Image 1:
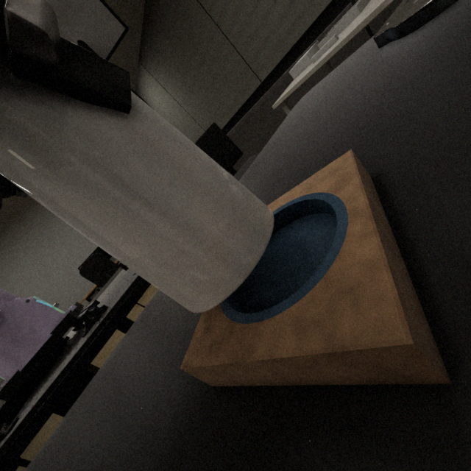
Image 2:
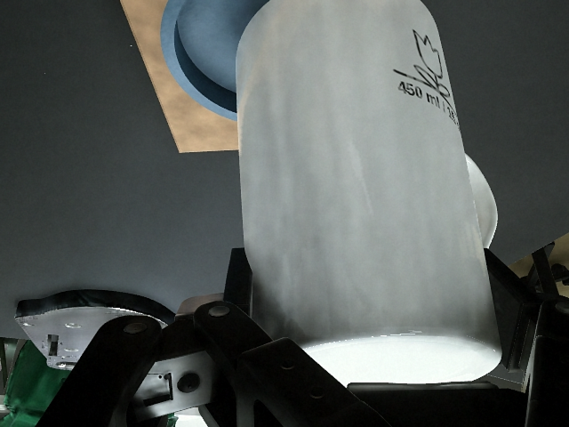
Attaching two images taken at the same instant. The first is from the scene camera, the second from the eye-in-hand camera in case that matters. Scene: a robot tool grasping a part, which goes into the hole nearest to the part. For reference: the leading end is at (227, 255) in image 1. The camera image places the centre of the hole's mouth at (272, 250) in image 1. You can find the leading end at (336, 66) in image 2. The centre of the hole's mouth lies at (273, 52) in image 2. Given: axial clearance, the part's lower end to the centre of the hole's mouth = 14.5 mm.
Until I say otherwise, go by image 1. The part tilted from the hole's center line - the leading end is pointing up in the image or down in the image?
up
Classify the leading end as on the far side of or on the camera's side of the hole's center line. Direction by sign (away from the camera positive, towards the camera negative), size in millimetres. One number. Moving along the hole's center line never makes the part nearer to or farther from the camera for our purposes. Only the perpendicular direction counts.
16
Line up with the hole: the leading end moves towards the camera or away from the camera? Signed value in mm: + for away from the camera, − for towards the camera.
-16
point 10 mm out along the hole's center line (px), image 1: (261, 240)
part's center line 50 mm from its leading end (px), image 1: (166, 208)
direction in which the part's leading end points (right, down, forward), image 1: [0.72, 0.60, 0.33]
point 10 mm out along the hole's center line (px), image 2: (273, 68)
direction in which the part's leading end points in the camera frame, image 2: [-0.03, -0.84, 0.54]
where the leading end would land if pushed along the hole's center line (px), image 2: (333, 43)
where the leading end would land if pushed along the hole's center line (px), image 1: (242, 268)
